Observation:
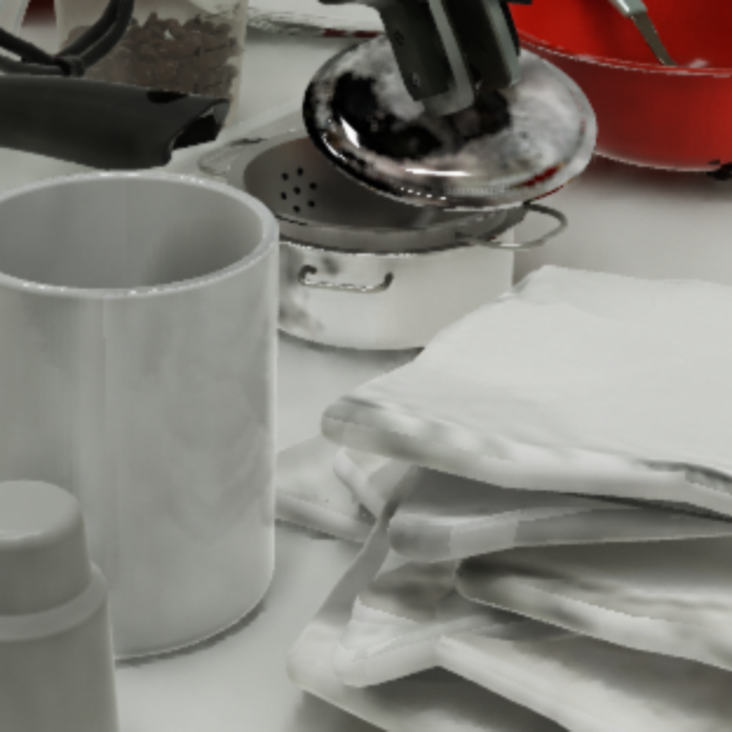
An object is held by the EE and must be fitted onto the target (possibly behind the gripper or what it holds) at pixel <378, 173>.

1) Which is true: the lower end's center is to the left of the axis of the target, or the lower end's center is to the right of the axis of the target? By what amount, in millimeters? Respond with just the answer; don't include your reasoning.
23.3 mm right
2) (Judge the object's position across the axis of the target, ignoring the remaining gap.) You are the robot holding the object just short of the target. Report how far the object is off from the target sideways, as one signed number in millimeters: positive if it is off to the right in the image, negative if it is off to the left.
+23.3 mm
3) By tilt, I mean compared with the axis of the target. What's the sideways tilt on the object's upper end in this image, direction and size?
Right, 4°
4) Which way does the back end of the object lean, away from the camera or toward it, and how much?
Toward the camera, 17 degrees.
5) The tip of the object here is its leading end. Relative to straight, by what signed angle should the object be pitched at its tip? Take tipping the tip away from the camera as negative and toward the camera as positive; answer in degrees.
+17°
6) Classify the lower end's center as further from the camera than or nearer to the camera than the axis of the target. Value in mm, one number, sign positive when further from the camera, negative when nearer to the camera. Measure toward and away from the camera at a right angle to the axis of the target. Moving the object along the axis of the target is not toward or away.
-5.6
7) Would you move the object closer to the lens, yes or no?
No
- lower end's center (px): (450, 117)
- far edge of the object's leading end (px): (453, 34)
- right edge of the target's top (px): (530, 176)
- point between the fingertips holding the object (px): (474, 95)
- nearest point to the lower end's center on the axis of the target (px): (379, 110)
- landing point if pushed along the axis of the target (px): (448, 181)
